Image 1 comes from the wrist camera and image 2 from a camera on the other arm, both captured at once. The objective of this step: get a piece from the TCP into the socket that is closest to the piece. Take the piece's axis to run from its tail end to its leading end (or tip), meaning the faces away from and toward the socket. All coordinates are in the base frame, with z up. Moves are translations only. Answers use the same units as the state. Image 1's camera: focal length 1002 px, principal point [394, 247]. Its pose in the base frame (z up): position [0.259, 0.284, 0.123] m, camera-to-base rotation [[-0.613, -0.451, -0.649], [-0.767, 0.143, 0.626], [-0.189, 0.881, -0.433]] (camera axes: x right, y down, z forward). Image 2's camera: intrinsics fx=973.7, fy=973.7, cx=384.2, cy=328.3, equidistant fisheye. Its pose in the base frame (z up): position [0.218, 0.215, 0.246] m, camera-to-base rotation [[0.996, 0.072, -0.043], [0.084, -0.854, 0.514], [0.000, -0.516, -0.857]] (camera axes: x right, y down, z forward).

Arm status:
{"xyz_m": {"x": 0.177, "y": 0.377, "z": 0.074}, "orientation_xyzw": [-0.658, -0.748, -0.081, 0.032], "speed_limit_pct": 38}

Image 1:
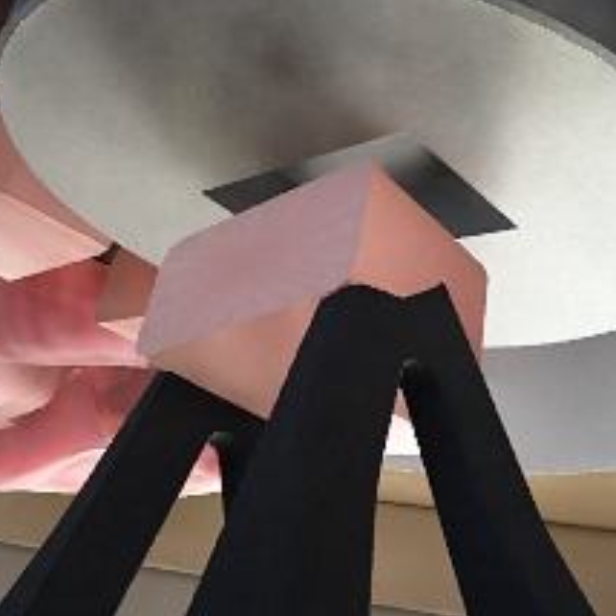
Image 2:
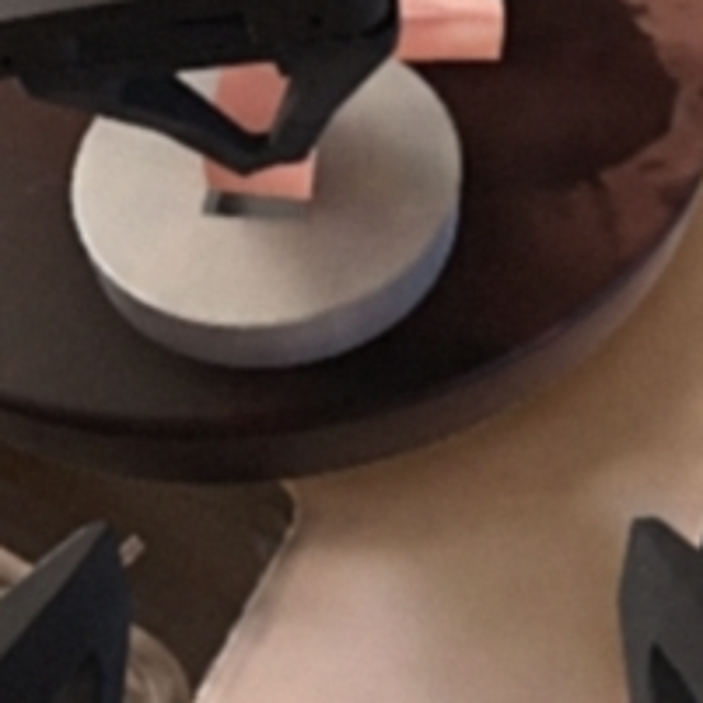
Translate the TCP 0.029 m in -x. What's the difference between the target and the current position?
{"x": -0.029, "y": 0.000, "z": 0.000}
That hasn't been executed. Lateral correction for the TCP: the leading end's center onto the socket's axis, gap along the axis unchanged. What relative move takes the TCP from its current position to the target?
{"x": -0.002, "y": -0.002, "z": 0.000}
